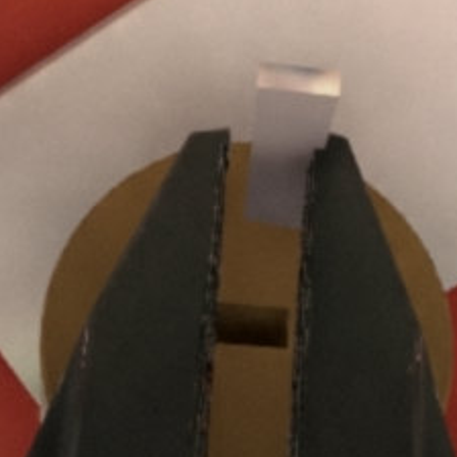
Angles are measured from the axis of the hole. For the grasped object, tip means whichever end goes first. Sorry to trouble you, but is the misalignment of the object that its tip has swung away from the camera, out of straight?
Yes

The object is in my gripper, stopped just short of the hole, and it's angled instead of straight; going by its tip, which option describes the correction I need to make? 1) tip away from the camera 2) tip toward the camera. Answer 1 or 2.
2

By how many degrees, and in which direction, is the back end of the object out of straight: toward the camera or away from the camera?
9.4°, toward the camera

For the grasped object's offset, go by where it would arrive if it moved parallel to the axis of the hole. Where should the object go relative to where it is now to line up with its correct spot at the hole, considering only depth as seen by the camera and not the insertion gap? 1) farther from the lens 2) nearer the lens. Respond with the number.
1
